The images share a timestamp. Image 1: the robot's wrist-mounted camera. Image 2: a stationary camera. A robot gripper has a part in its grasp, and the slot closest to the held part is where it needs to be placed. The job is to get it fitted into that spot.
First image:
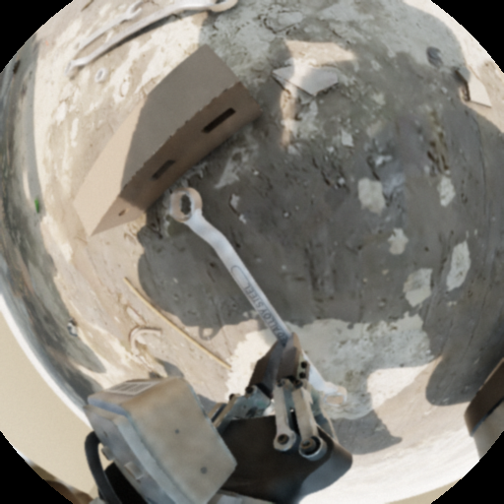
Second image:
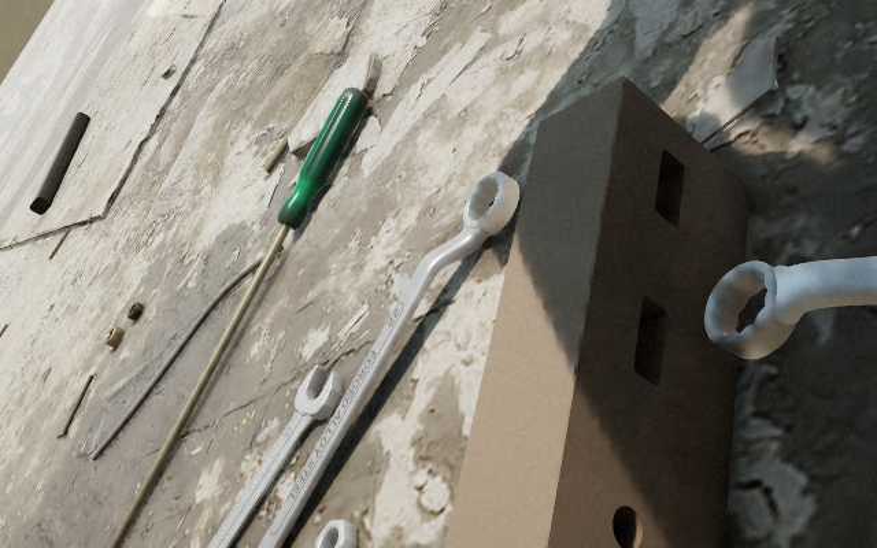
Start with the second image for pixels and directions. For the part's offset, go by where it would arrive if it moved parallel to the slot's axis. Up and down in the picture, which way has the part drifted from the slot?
Down

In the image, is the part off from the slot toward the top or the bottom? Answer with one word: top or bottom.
bottom

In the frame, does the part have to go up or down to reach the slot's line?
It has to go up in the frame.

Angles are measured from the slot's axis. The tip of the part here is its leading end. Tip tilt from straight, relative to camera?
3° away from the camera.

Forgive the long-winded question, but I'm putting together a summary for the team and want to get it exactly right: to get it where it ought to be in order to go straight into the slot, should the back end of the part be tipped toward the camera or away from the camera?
Away

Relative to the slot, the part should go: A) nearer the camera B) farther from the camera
A

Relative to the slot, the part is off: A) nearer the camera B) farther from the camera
B

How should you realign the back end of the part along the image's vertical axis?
Tilt it down

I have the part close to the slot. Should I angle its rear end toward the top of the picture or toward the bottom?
Bottom
